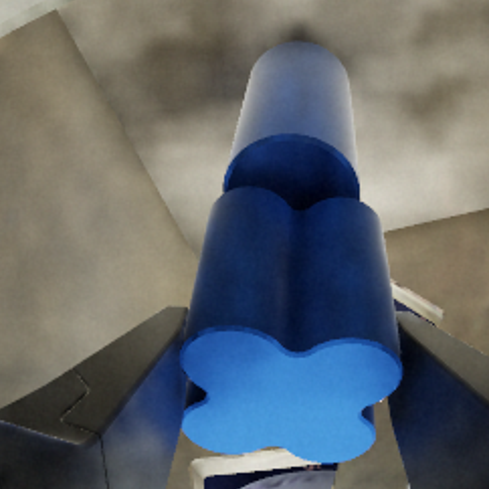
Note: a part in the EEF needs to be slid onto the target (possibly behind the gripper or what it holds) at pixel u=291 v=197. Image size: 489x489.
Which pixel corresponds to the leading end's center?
(290, 259)
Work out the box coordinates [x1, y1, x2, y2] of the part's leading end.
[204, 180, 390, 325]
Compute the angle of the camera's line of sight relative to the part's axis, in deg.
39.8
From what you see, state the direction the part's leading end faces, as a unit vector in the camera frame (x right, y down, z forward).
[0.10, -0.68, 0.73]
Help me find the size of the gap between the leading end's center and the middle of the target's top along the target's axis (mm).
3
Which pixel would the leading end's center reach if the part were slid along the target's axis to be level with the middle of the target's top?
(291, 249)
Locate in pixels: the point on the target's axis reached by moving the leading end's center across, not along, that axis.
(290, 207)
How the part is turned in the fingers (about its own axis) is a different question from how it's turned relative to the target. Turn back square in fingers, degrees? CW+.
-3.0°
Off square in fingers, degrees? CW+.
+3.0°
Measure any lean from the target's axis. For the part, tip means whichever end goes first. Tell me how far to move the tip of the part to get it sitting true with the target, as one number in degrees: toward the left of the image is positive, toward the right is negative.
-1.6°
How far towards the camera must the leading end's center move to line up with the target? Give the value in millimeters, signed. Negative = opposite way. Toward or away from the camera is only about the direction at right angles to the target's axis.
14
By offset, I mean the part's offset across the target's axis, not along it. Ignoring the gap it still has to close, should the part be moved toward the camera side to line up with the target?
Yes
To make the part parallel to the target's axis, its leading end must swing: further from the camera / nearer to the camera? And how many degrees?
0.3° nearer
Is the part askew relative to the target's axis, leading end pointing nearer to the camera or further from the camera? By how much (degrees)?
0.3° further
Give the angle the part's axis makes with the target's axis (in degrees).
1.6
